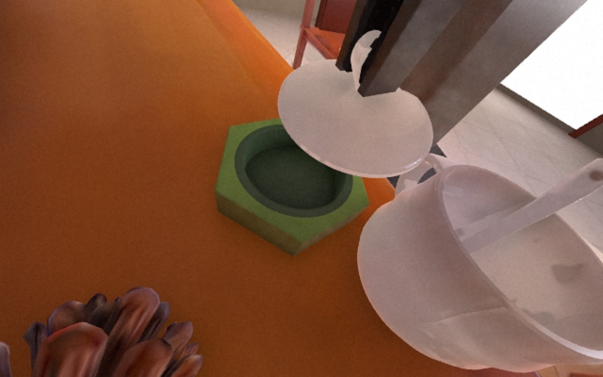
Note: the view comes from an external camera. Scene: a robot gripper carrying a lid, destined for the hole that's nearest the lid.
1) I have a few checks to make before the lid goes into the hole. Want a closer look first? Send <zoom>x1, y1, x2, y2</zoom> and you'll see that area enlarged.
<zoom>190, 0, 530, 340</zoom>
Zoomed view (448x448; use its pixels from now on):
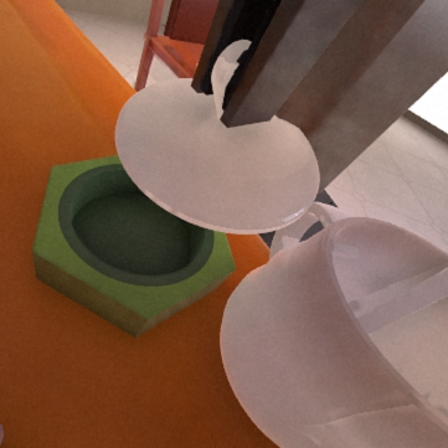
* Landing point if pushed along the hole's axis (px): (169, 238)
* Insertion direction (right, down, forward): [-0.25, 0.57, 0.78]
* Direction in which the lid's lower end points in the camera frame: [-0.16, 0.47, 0.87]
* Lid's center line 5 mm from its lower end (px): (222, 137)

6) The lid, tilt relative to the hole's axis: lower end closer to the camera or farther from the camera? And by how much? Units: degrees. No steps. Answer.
Farther, 9 degrees

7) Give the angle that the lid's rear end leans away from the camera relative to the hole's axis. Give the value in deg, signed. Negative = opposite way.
-9
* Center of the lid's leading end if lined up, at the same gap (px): (175, 119)
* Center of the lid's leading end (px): (217, 148)

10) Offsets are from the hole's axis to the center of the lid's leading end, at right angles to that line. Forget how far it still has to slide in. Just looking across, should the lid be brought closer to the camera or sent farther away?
farther away

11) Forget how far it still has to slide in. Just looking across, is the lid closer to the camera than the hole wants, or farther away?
closer
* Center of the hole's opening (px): (141, 215)

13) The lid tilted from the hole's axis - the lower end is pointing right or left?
Right
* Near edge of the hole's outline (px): (114, 267)
